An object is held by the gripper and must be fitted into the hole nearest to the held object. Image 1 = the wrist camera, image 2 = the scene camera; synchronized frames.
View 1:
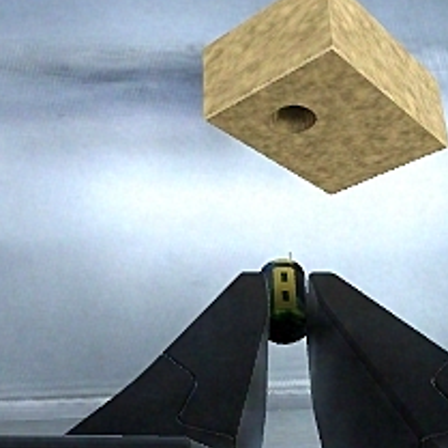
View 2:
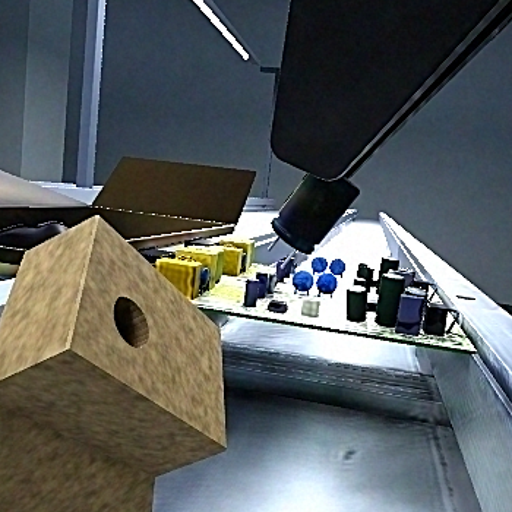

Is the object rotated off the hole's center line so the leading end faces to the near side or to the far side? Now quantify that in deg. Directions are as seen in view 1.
Far side, 26 deg
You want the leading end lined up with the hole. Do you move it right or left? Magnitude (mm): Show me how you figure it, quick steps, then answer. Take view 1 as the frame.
Leading end at [281, 260], hole at [292, 120]
Gap along the axis ≈ 30.8 mm
Pushed straight in, it lands at [272, 121]
Its miss has a component of 19.6 px left
Scale that way ≈ 4.89 px/mm
Offset = 19.6 / 4.89 = 4.0 mm
Answer: Right, 4.0 mm
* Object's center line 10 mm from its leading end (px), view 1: [283, 297]
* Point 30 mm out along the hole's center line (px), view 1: [302, 255]
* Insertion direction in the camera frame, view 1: [-0.03, -0.90, 0.44]
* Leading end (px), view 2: [274, 259]
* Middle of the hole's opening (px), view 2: [131, 321]
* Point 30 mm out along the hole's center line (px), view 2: [274, 256]
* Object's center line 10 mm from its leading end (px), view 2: [312, 211]
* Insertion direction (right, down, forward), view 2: [-0.89, 0.41, 0.20]
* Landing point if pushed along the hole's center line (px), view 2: [120, 329]
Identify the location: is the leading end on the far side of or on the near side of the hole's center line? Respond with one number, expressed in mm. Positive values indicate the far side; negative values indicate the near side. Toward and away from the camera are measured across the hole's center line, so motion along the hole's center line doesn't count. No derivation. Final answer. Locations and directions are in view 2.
-4.0
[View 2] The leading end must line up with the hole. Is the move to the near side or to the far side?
Far side
